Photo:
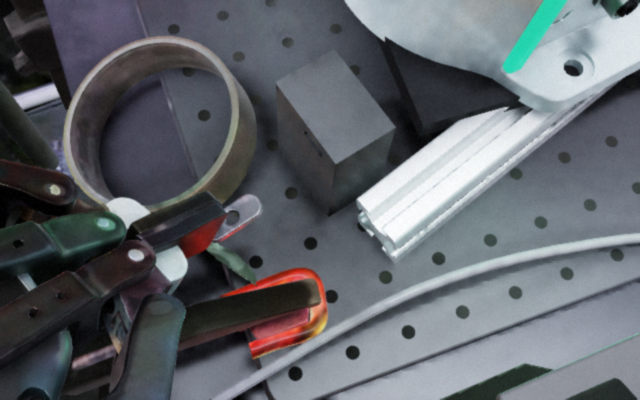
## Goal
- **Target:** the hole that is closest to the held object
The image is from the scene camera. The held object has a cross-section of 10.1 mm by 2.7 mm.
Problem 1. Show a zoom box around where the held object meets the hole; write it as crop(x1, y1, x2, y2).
crop(210, 70, 390, 250)
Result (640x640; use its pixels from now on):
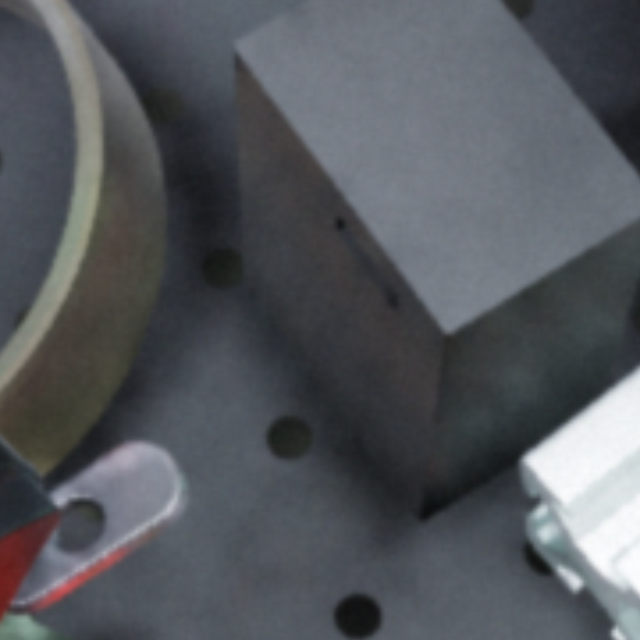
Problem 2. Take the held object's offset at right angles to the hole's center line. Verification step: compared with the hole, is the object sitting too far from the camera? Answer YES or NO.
NO
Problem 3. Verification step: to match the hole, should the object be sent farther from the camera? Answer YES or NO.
YES
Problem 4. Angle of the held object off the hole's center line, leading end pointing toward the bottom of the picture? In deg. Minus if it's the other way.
-1
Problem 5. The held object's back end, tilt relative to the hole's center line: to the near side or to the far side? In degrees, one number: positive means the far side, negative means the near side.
10
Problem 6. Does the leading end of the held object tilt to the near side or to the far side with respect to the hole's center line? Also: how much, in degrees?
near side, 10°
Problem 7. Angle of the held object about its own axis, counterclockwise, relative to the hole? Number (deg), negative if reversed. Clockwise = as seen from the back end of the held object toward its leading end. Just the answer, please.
5
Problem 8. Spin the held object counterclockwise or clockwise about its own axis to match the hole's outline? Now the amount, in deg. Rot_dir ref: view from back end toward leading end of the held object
clockwise, 5°
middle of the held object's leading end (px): [176, 465]
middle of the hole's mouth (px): [366, 262]
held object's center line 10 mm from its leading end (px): [95, 517]
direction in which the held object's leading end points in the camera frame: [0.84, -0.54, 0.06]
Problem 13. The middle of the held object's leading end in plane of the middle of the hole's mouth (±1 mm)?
no
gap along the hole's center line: 30.3 mm
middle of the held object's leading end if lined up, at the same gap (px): [129, 404]
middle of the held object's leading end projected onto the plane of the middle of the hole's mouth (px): [416, 319]
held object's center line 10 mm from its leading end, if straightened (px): [94, 515]
